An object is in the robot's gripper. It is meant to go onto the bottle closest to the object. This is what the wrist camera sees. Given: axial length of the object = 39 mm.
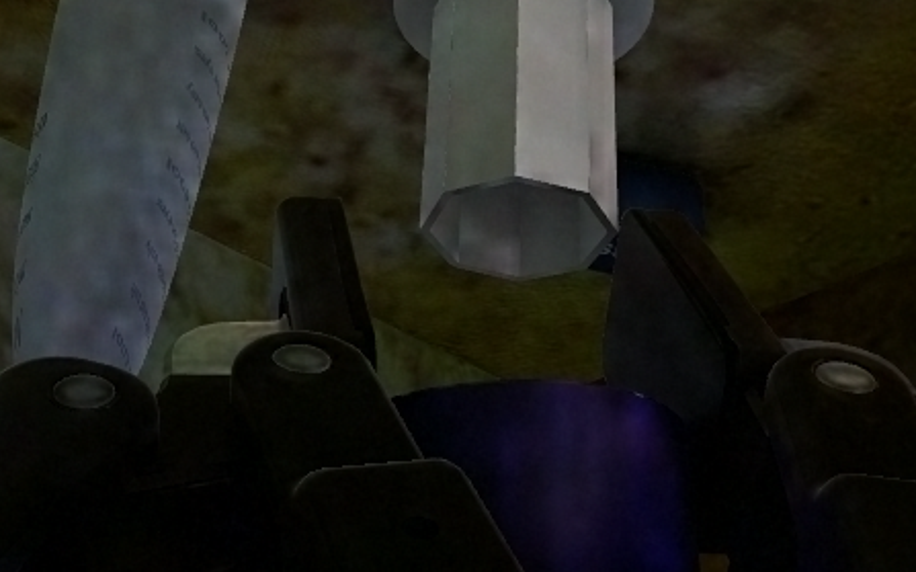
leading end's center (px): (507, 436)
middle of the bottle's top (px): (518, 231)
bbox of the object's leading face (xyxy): [336, 377, 684, 484]
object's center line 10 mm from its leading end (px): (513, 533)
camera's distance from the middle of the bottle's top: 18.2 cm
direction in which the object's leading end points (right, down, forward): [0.02, -0.88, 0.47]

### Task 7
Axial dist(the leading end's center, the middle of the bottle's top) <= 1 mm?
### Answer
no
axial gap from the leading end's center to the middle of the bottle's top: 32.9 mm
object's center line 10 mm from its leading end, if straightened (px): (505, 529)
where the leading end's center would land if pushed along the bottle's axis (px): (513, 173)
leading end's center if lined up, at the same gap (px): (513, 484)

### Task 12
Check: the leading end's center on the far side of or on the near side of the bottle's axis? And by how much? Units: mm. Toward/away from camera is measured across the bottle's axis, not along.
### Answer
near side, 12.2 mm

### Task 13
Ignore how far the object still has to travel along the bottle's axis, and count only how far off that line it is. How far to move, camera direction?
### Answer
12.2 mm away from the camera.

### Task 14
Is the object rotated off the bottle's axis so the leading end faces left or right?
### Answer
left

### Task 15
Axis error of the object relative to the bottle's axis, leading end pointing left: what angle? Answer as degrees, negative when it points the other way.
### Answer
4.7

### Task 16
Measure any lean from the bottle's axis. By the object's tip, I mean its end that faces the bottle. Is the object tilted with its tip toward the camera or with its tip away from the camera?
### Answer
It's tilted 7.3° with its tip toward the camera.

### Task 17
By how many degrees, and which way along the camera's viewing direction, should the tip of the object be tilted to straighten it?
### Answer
7.3° away from the camera
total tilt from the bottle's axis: 8.7°
